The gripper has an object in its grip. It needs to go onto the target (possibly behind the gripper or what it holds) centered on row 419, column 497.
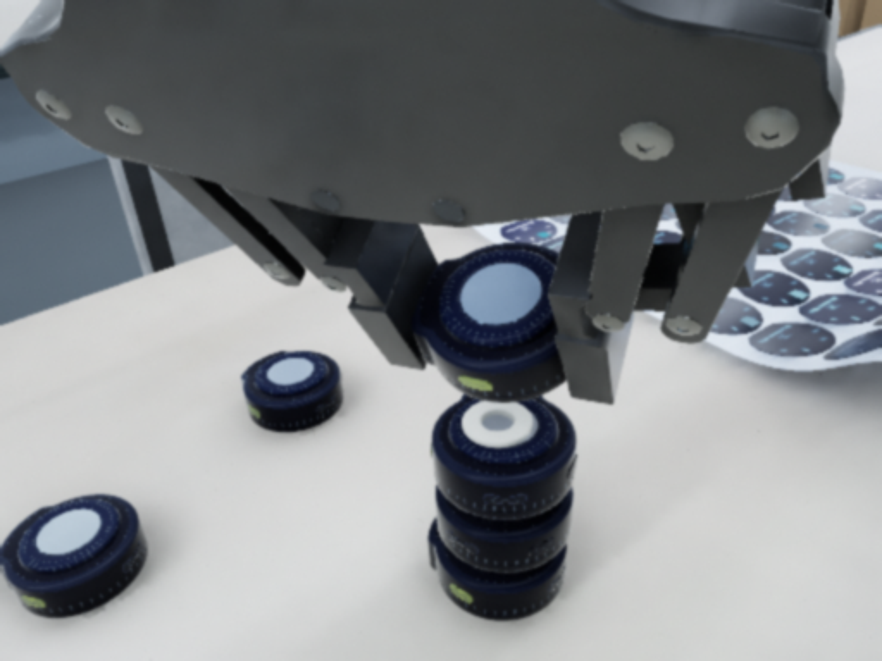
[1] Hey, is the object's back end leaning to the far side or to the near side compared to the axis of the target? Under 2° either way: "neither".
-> Near side
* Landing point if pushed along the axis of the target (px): (507, 423)
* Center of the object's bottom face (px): (506, 335)
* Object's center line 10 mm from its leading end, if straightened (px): (505, 287)
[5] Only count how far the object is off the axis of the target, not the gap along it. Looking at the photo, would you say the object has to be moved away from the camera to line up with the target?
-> Yes
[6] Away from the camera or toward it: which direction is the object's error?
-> Toward the camera.
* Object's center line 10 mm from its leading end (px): (497, 300)
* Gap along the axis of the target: 20 mm
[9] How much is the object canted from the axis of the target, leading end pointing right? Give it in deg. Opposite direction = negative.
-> +8.7
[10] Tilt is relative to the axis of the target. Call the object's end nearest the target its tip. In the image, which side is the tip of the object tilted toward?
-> Right
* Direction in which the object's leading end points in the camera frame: [0.22, 0.62, 0.75]
